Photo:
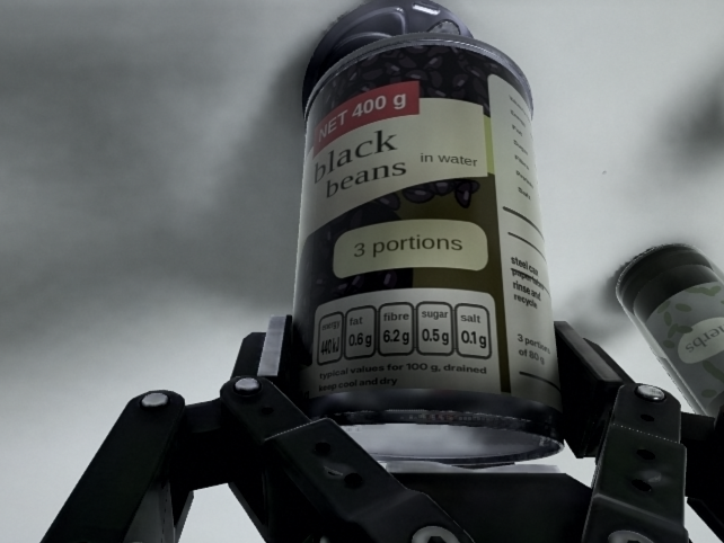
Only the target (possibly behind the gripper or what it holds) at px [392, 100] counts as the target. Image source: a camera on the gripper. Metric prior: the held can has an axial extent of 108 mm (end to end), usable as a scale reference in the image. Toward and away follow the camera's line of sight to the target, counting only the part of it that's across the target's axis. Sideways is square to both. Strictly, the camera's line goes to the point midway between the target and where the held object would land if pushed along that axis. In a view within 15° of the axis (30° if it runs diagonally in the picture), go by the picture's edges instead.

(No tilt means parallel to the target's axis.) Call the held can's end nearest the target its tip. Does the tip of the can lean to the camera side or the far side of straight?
It leans to the camera side, by 22°.
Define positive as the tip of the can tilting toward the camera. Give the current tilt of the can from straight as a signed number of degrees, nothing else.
22
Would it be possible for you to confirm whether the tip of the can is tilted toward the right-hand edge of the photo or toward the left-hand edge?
It is tilted toward the right-hand edge.
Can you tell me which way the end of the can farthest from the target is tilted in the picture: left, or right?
Left
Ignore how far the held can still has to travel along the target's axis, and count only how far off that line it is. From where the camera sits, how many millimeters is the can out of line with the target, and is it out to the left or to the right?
4 mm, to the right
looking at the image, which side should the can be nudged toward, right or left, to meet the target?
left
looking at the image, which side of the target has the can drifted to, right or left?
right
